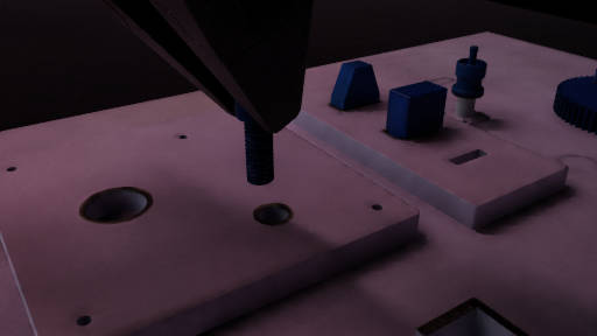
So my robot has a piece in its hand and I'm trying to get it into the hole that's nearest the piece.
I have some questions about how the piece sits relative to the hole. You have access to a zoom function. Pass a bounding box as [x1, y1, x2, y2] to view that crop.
[150, 100, 330, 280]
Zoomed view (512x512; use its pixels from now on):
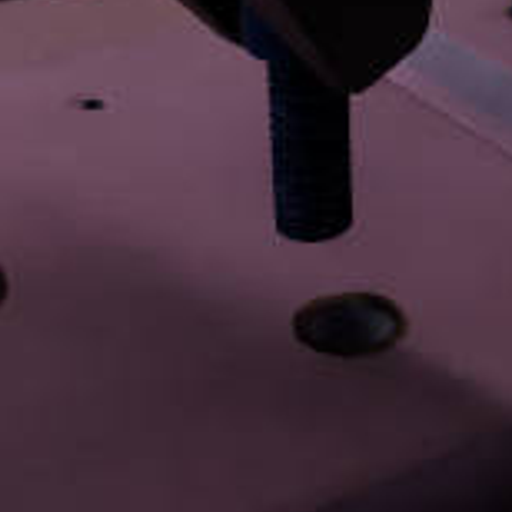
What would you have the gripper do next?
Shift the piece 3.7 mm to the right and 0.5 mm further from the camera. Then slide it straight in.
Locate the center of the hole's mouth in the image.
(350, 323)
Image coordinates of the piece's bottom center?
(313, 223)
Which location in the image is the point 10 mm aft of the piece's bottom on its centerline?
(310, 135)
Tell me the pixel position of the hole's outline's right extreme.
(394, 322)
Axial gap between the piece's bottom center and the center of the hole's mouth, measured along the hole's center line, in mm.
12.5 mm
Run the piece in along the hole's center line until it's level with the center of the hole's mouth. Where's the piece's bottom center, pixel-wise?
(316, 326)
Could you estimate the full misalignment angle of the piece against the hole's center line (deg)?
1
